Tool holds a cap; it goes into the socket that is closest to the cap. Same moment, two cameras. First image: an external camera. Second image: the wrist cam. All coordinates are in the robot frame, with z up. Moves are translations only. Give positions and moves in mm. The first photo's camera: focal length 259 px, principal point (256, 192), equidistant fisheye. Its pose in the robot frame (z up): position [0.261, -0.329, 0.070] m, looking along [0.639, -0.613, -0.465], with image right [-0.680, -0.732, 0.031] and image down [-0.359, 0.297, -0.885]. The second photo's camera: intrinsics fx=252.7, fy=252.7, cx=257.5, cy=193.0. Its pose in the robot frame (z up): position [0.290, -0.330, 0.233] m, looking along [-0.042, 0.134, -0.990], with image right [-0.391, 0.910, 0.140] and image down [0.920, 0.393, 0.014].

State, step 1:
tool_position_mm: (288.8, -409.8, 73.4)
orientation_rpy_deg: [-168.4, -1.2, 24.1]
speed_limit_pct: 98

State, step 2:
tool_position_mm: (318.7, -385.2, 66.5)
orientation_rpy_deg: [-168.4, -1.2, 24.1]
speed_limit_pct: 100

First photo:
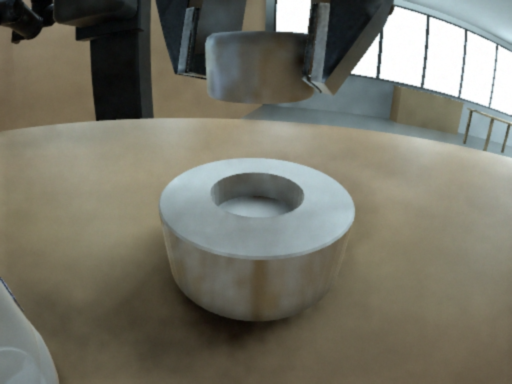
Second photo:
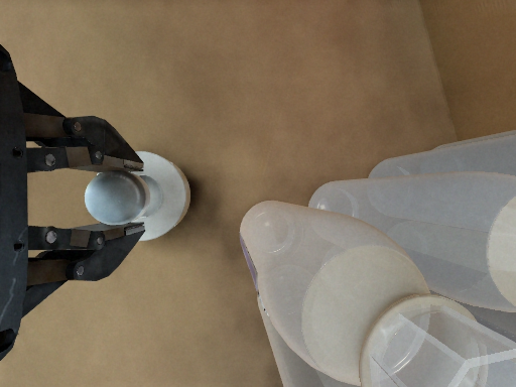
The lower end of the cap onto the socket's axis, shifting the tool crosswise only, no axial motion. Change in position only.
(0.6, -0.6, 0.0)
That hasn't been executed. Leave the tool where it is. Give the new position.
(318.7, -385.2, 66.5)
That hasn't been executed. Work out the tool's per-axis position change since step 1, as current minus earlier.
(29.9, 24.6, -6.9)
